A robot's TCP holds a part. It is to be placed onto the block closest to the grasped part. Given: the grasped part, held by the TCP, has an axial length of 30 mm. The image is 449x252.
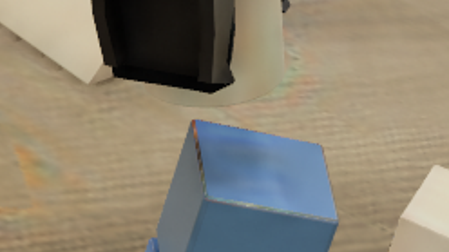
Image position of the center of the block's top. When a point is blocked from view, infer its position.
(264, 168)

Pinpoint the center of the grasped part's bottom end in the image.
(213, 76)

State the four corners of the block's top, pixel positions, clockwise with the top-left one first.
(190, 116), (323, 141), (341, 222), (202, 197)

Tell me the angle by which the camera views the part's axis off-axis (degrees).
64.6

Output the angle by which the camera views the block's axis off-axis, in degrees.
59.0

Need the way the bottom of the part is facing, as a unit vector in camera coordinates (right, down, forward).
[0.05, 0.88, 0.48]

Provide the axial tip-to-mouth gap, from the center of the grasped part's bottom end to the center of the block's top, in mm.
15.4

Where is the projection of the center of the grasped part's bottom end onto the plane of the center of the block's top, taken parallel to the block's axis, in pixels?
(193, 138)

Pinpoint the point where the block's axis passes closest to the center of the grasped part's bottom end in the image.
(285, 107)

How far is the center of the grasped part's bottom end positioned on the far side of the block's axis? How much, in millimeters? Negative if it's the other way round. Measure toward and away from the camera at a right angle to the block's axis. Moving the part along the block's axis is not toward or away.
2.4

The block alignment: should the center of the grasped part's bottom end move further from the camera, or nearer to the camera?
Nearer

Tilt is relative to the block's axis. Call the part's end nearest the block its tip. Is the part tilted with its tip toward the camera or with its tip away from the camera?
It's tilted 2.0° with its tip toward the camera.

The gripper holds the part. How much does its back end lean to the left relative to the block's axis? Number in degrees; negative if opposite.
19.9

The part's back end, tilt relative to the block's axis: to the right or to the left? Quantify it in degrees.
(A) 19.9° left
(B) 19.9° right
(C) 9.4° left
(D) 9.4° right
A

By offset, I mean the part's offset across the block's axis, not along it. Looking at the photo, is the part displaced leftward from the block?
Yes
